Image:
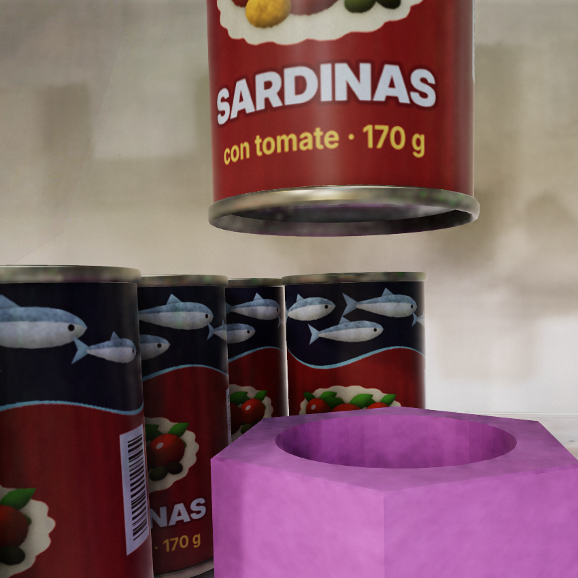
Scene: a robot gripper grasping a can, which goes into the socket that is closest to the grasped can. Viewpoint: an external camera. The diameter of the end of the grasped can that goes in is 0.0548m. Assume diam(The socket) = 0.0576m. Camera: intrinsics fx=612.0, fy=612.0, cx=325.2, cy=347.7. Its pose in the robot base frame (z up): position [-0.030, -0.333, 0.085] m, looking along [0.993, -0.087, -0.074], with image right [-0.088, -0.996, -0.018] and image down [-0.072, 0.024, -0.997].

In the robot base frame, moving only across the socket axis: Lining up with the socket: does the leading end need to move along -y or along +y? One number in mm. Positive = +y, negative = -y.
-13.8

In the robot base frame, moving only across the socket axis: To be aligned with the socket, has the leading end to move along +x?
yes

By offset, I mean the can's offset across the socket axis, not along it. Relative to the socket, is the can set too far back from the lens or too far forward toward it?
Too far forward toward the lens, 20.4 mm.

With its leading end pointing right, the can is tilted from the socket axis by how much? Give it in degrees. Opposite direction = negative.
0

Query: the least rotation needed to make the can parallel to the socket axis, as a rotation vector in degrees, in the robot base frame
[0, 1, 0]

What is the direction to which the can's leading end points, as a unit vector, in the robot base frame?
[0.01, 0.00, -1.00]

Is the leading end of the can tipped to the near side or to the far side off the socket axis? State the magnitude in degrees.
1 degree to the far side

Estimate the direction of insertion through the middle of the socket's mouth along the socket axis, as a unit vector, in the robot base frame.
[0.00, 0.00, -1.00]
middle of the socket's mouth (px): (393,436)
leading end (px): (342,223)
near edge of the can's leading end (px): (335,204)
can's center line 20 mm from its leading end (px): (341,124)
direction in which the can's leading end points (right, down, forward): [0.02, 1.00, 0.08]
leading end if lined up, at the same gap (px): (391,233)
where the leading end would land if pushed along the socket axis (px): (346,457)
